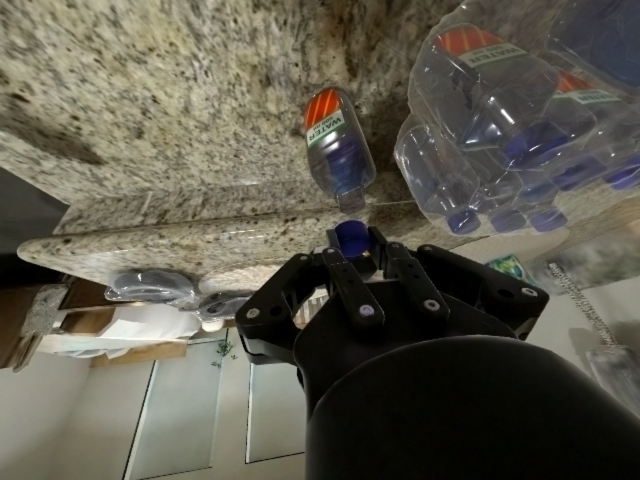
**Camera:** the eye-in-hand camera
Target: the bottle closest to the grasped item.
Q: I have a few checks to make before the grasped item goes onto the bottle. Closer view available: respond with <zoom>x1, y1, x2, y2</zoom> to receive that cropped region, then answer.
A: <zoom>310, 190, 410, 290</zoom>
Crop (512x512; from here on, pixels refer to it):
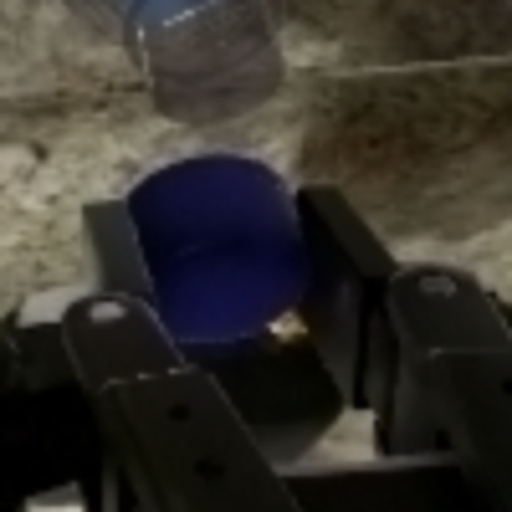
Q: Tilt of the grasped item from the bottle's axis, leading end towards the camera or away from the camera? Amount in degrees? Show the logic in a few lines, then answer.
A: Leading end at (202, 215)
10 mm back along its center line: (212, 259)
If it were straight, that would be at (214, 265)
The difference has a component of 4.7 px towards the camera
At about 2.75 px/mm, that's 4.7 / 2.75 = 1.7 mm
Its back end leans asin(1.7 / 10) = 10° that way, so its leading end points away from the camera
=> away, 10°
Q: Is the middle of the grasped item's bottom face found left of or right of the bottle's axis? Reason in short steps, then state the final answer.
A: Leading end at (202, 215), bottle at (217, 83)
Gap along the axis ≈ 26.7 mm
Pushed straight on, it lands at (175, 96)
Its miss has a component of 43.9 px left
Scale that way ≈ 5.44 px/mm
Offset = 43.9 / 5.44 = 8.1 mm
=> left
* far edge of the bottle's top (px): (225, 122)
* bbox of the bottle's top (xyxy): [150, 36, 286, 125]
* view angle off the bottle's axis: 53°
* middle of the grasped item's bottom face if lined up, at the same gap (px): (248, 203)
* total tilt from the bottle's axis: 10°
